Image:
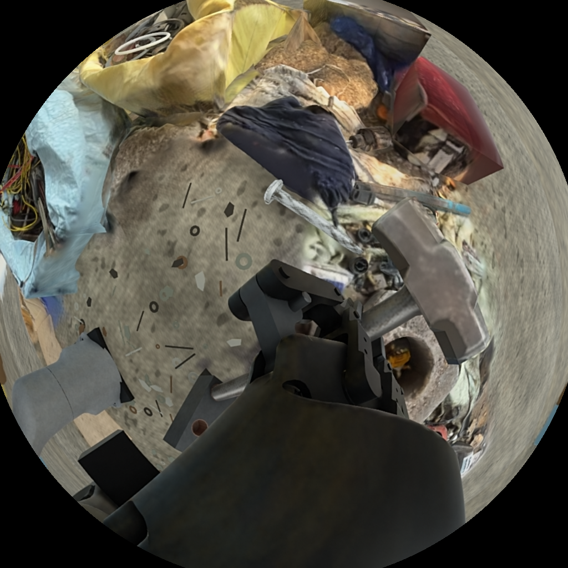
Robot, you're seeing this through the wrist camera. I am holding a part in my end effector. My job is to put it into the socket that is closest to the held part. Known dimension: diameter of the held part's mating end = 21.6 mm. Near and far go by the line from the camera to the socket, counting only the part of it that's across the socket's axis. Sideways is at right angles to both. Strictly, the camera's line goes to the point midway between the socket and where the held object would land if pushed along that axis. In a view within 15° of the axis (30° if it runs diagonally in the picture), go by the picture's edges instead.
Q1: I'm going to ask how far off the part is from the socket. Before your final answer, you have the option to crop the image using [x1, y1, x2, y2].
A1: [190, 330, 290, 430]
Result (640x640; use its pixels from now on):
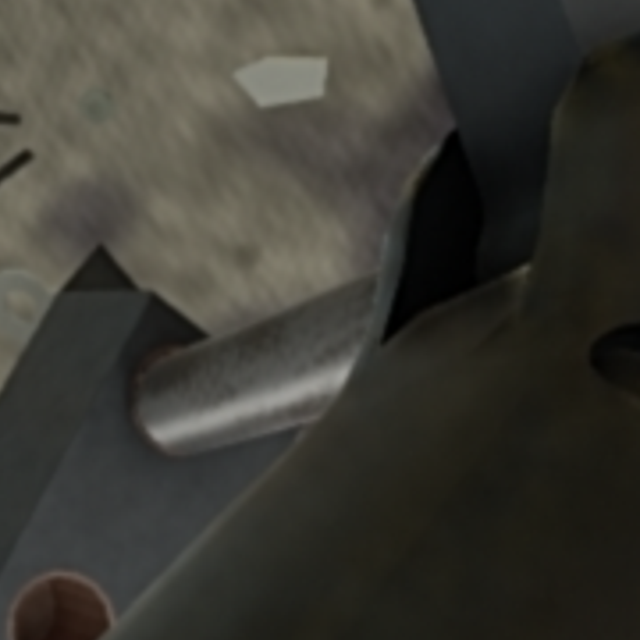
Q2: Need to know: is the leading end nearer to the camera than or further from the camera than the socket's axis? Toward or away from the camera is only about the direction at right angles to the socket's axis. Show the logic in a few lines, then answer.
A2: Leading end at (178, 406), socket at (179, 400)
Gap along the axis ≈ 4.9 mm
Pushed straight in, it lands at (165, 405)
Its miss has a component of 13.7 px nearer to the camera
Scale that way ≈ 3.86 px/mm
Offset = 13.7 / 3.86 = 3.5 mm
Answer: nearer
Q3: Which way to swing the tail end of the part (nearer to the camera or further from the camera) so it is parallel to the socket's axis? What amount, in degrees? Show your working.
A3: Leading end at (178, 406)
50 mm back along its center line: (304, 362)
If it were straight, that would be at (326, 415)
The difference has a component of 18.4 px nearer to the camera
At about 4.21 px/mm, that's 18.4 / 4.21 = 4.4 mm
Its tail end leans asin(4.4 / 50) = 5° that way, so its leading end points further from the camera
Answer: further, 5 deg
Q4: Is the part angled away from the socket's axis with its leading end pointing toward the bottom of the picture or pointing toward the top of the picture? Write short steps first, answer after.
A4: Leading end at (178, 406)
50 mm back along its center line: (304, 362)
If it were straight, that would be at (326, 415)
The difference has a component of 51.3 px toward the top of the picture
At about 5.2 px/mm, that's 51.3 / 5.2 = 9.9 mm
Its tail end leans asin(9.9 / 50) = 11° that way, so its leading end points toward the bottom of the picture
Answer: down
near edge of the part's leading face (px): (134, 403)
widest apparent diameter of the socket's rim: 102 px
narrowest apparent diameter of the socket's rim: 86 px
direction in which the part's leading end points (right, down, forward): [-0.69, 0.54, 0.48]
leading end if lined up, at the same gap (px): (191, 401)
